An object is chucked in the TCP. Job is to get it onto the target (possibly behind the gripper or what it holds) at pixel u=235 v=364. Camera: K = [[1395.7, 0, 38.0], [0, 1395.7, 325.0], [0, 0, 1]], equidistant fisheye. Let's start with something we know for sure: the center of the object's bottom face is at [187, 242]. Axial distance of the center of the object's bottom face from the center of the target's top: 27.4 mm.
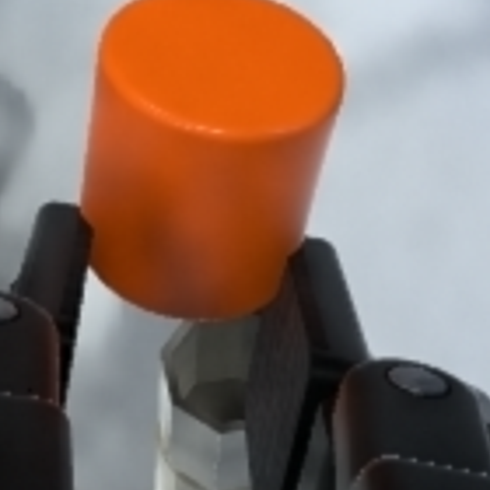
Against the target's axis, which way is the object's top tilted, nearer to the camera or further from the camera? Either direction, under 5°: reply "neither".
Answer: Further
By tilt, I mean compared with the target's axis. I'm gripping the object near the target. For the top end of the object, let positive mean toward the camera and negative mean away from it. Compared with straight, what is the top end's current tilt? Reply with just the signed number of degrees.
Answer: -14.5
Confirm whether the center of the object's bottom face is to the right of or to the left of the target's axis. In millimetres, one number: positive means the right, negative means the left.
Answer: -6.6
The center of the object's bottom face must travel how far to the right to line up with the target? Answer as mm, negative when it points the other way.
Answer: +6.6
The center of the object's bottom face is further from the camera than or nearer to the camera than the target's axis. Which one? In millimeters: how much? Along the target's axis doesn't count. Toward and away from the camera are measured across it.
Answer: Further, 1.0 mm
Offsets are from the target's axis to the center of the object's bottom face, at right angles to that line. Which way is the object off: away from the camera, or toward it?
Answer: away
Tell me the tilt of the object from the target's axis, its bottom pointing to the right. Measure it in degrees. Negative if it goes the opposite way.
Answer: -6.5
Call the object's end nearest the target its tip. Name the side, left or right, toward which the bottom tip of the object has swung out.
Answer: left
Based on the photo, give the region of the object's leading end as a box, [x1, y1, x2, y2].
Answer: [76, 168, 295, 326]
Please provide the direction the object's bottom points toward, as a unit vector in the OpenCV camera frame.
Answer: [-0.06, 0.66, 0.75]
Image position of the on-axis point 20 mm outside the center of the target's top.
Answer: [243, 287]
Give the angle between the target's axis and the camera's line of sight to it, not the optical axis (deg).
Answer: 26.1°
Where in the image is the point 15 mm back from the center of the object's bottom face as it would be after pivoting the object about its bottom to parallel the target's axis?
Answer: [188, 166]
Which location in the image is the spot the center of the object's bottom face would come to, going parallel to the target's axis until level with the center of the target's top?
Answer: [183, 354]
